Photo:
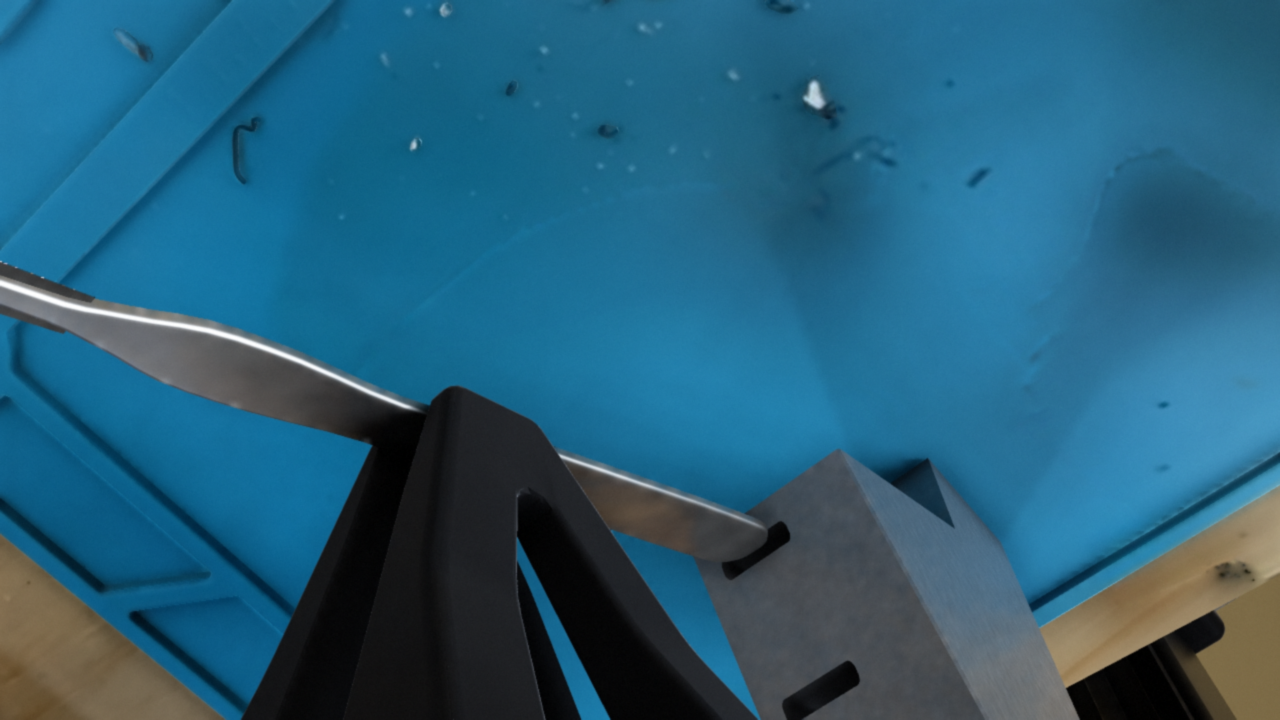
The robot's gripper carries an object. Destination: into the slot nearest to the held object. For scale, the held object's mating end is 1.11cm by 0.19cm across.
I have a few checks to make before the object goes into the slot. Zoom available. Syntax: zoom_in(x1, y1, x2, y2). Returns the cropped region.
zoom_in(600, 420, 830, 650)
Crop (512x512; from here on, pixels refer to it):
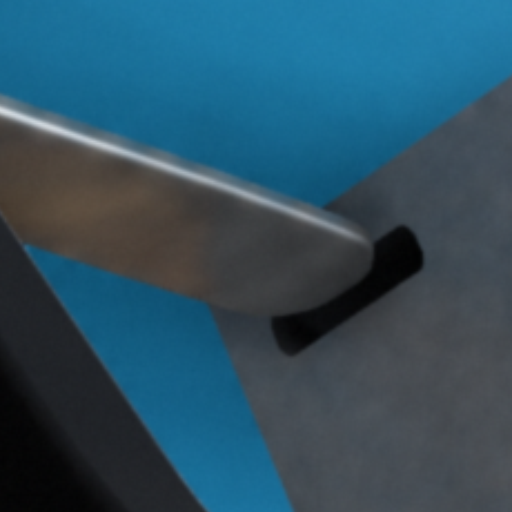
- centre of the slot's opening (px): x=346, y=291
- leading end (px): x=343, y=283
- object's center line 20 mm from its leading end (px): x=180, y=227
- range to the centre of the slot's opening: 18.1 cm
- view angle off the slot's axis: 34 deg
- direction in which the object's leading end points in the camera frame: [0.62, 0.31, 0.72]
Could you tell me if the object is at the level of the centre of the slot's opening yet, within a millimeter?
yes
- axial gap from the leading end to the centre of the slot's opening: 0.6 mm
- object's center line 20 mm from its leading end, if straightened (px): x=191, y=208
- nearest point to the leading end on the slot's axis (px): x=342, y=289
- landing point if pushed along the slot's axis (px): x=347, y=285
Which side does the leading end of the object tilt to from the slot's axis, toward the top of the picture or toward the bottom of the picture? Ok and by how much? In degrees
4 deg up
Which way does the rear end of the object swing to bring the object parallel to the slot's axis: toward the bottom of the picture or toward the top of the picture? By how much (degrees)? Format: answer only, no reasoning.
4 deg up
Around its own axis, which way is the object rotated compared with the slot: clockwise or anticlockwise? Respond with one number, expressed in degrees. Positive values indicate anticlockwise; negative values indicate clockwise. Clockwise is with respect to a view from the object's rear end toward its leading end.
-3
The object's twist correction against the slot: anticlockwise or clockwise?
The twist correction is anticlockwise.
